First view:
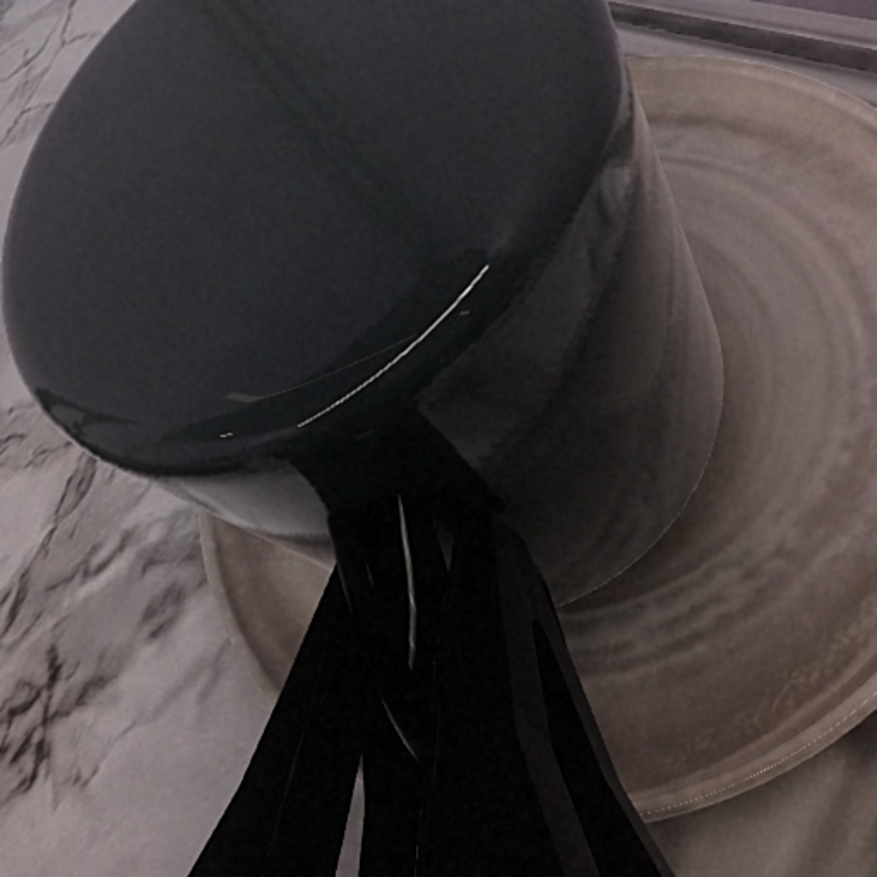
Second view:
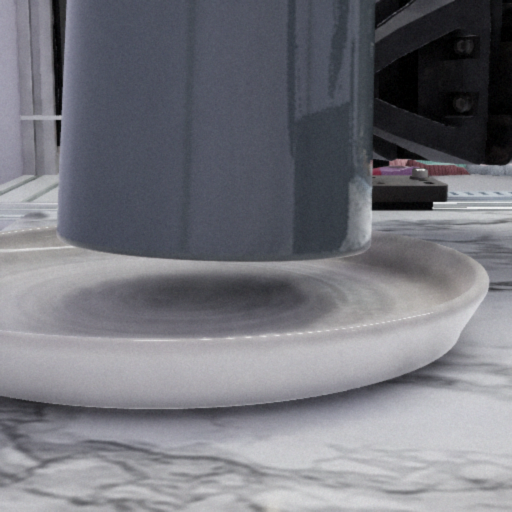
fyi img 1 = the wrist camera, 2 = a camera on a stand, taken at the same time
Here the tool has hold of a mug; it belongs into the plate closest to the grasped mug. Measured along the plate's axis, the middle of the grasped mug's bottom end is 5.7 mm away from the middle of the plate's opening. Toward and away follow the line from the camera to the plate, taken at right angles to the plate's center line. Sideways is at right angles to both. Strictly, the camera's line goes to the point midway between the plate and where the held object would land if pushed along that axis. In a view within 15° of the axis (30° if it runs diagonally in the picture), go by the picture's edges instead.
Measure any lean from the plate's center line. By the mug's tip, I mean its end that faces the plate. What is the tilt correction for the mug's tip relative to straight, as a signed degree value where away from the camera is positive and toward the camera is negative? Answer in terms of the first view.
-4°

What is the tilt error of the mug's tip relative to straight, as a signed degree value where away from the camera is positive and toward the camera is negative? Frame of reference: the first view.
+4°

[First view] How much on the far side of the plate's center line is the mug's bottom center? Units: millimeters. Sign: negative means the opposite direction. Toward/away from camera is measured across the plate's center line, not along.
-3.1

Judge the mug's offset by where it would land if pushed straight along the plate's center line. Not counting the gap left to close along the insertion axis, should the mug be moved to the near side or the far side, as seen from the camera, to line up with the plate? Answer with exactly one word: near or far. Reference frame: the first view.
far
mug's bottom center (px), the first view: x=492, y=398
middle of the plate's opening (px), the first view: x=528, y=373
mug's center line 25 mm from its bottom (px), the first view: x=447, y=348
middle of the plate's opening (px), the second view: x=182, y=259
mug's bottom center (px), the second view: x=214, y=241
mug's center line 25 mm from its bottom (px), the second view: x=217, y=160
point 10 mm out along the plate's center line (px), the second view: x=181, y=228
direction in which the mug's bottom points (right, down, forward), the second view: [-0.04, 0.99, 0.13]
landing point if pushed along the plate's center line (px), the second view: x=215, y=259
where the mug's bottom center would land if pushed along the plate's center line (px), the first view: x=501, y=409
